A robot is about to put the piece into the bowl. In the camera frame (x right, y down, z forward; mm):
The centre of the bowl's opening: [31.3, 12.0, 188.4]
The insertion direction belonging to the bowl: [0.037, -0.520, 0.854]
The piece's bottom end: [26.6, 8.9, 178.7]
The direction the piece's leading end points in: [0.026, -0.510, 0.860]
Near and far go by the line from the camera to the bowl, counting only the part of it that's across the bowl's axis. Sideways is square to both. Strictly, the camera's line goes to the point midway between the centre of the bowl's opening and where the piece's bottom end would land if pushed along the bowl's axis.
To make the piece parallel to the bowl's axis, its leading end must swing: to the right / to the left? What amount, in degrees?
Right, 1 deg
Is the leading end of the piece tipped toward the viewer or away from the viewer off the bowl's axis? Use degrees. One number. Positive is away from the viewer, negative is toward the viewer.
0
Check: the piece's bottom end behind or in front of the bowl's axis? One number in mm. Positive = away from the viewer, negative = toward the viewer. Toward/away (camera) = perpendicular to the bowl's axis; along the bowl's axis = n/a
-8.5
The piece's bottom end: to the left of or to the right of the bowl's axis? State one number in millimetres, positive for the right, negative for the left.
-2.7
